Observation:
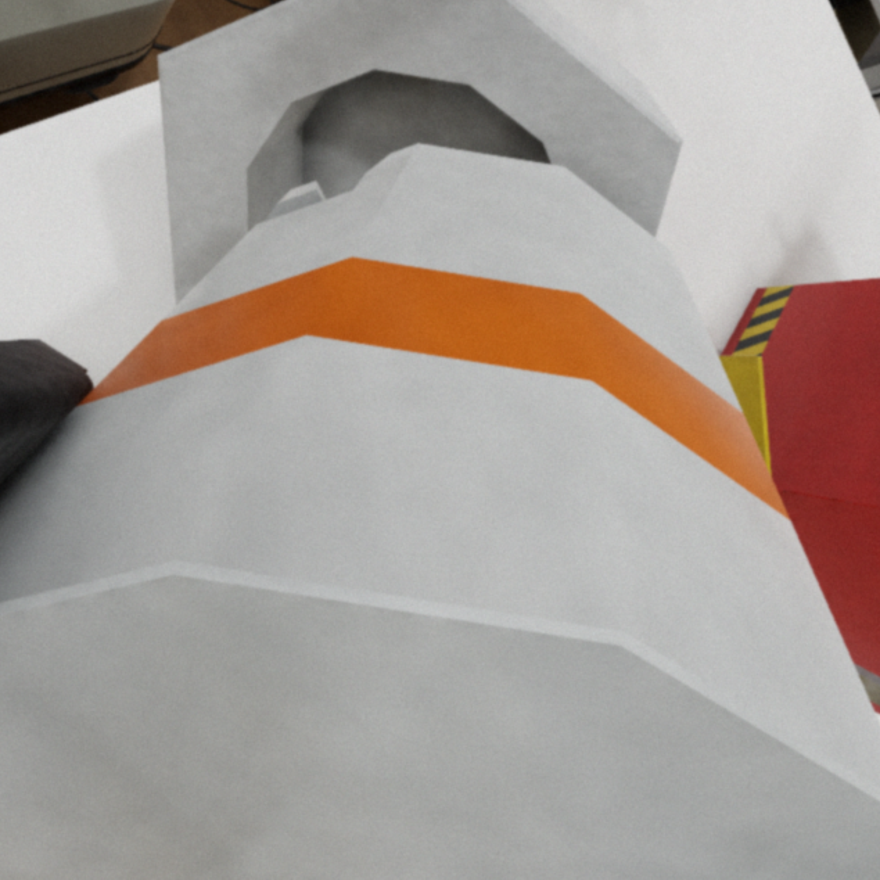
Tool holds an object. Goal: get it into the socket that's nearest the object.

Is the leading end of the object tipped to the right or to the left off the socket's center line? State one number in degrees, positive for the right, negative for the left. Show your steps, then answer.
Leading end at (458, 371)
30 mm back along its center line: (414, 613)
If it were straight, that would be at (413, 616)
The difference has a component of 0.1 px to the right
At about 11.74 px/mm, that's 0.1 / 11.74 = 0.0 mm
Its back end leans asin(0.0 / 30) = 0° that way
Answer: 0
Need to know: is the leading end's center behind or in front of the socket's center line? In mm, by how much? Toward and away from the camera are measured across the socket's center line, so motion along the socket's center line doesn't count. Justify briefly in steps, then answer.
Leading end at (458, 371), socket at (406, 233)
Gap along the axis ≈ 40.2 mm
Pushed straight in, it lands at (484, 230)
Its miss has a component of 26.2 px toward the viewer
Scale that way ≈ 4.47 px/mm
Offset = 26.2 / 4.47 = 5.9 mm
Answer: in front, 5.9 mm
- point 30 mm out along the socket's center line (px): (364, 327)
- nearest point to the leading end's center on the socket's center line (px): (343, 374)
